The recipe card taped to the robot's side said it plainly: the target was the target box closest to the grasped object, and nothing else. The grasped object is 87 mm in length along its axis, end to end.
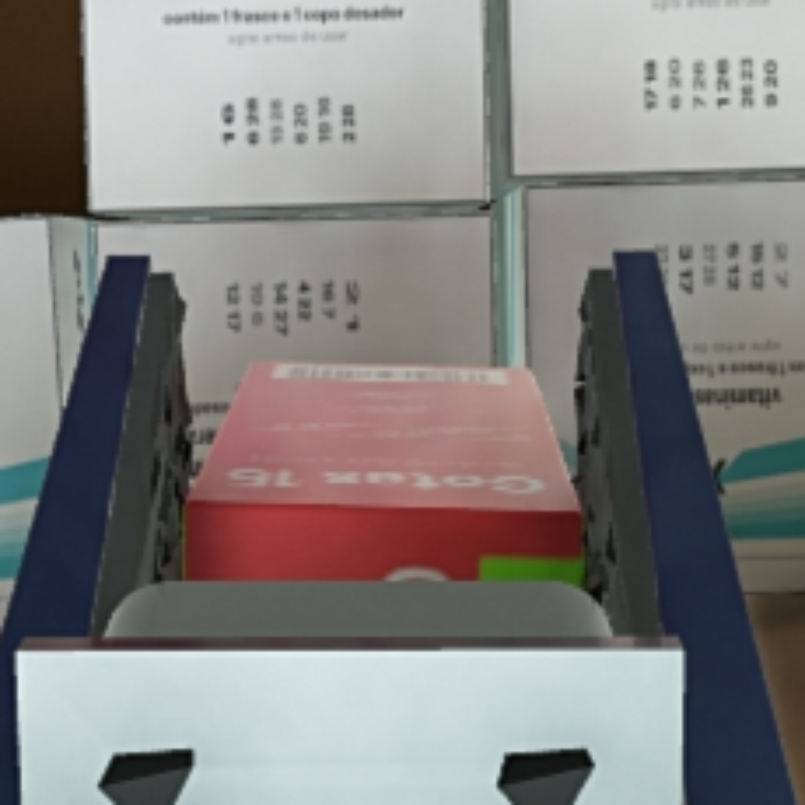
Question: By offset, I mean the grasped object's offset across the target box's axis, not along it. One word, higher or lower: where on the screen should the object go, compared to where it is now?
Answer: higher
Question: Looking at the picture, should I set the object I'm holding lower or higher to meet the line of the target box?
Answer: higher
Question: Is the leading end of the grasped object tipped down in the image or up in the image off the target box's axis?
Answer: Up
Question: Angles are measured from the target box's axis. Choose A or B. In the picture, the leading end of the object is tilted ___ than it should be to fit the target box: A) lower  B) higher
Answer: B
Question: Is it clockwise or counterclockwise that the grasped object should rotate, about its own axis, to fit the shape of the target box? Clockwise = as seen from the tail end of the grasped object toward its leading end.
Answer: Counterclockwise
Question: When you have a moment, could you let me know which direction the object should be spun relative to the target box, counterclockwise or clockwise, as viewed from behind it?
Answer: Counterclockwise
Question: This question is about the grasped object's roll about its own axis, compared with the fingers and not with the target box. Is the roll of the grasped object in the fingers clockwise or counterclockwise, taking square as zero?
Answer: Clockwise
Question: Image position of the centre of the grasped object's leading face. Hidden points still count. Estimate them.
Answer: (386, 528)
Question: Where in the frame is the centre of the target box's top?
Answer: (298, 427)
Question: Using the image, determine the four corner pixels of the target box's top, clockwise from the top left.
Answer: (91, 220), (495, 210), (503, 631), (104, 639)
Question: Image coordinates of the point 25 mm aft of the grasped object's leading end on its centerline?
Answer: (384, 575)
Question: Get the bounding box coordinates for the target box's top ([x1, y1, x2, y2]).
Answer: [91, 210, 503, 639]
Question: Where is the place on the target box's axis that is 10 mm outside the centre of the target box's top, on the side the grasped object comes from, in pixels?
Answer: (295, 431)
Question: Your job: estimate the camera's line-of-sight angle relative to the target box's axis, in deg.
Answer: 5 deg
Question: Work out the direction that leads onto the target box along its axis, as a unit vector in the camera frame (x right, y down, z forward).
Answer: [0.03, -0.07, 1.00]
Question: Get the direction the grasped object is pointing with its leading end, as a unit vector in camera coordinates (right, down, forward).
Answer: [0.03, -0.17, 0.99]
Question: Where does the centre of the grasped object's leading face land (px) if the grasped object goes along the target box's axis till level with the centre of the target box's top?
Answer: (390, 465)
